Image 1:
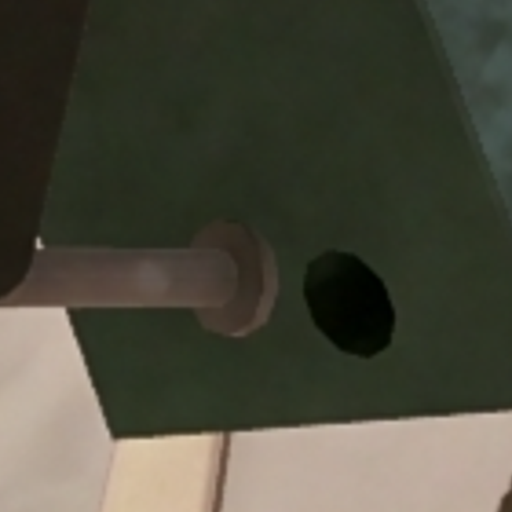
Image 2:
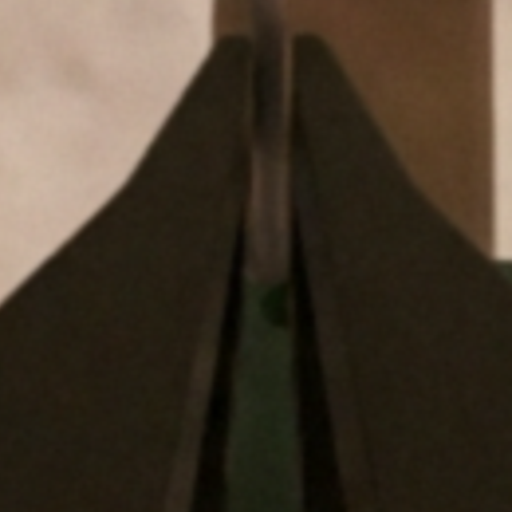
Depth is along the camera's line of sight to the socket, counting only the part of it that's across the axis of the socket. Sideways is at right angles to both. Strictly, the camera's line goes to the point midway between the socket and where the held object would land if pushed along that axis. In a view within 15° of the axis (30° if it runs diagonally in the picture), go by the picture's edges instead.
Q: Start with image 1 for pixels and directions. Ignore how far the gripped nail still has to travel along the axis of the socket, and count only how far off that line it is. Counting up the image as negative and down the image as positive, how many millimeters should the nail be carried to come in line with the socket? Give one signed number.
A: +4.7 mm

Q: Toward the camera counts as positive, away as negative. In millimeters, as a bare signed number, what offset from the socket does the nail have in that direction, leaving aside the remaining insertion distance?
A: 4.2

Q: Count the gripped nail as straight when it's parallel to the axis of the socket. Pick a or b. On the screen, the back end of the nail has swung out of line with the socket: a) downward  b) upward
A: b

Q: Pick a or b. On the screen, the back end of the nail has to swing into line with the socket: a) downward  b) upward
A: a
